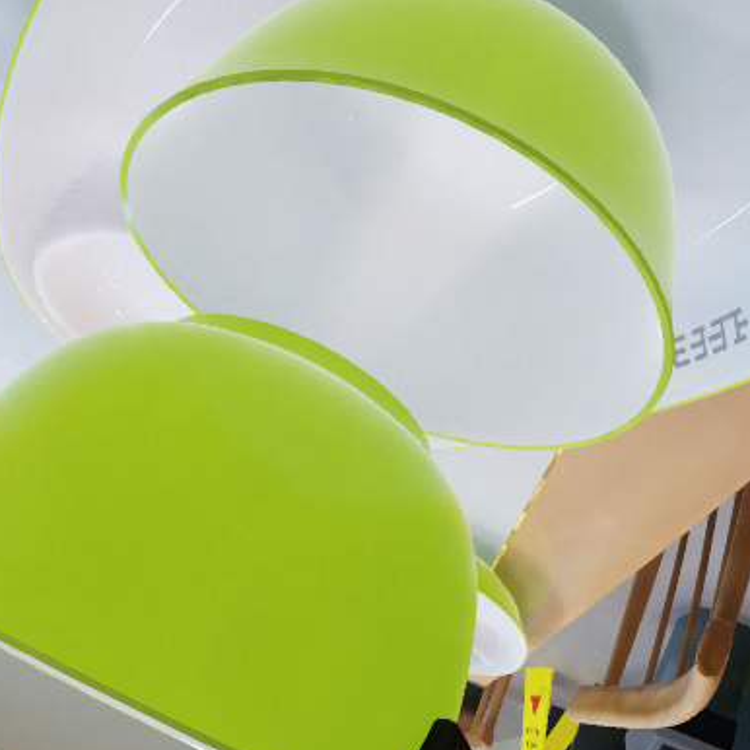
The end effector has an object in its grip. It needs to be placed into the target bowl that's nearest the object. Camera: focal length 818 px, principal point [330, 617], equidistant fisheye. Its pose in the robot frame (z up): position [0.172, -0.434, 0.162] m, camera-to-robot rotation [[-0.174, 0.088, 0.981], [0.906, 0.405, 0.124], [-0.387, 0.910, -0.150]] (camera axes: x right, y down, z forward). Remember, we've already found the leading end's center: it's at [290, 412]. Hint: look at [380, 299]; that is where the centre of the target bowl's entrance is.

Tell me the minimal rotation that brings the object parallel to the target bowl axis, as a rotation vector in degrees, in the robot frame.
[-2, 4, 0]
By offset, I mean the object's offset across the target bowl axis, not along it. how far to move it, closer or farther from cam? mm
closer, 13.4 mm
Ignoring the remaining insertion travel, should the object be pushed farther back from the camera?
No.
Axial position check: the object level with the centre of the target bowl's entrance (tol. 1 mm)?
No
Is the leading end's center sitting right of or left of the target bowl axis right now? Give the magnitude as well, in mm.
Left, 6.3 mm
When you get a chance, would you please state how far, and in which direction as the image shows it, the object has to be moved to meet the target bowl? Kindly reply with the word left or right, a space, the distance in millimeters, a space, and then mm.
right 6.3 mm
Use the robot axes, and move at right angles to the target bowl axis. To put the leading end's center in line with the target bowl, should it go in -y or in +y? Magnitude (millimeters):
+y, 6.4 mm
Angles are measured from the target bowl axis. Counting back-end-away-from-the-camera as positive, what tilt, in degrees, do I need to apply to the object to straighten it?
4 degrees
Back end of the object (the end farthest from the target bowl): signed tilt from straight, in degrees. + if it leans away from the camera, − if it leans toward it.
-4°
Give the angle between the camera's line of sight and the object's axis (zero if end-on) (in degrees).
66°
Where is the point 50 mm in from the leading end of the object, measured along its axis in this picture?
[173, 637]
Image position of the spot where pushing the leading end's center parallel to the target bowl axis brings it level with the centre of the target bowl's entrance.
[337, 315]
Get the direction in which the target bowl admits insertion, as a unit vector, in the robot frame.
[0.00, 0.00, -1.00]
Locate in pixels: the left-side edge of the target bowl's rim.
[126, 192]
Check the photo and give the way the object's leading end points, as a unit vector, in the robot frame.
[0.07, 0.04, -1.00]
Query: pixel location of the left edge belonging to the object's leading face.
[155, 346]
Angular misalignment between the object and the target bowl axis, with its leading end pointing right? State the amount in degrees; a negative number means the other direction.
3
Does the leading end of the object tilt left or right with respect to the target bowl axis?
Right
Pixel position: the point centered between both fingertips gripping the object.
[433, 729]
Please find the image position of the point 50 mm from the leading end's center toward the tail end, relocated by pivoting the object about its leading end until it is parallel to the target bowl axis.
[184, 643]
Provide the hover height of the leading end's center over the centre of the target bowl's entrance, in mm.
24.4 mm
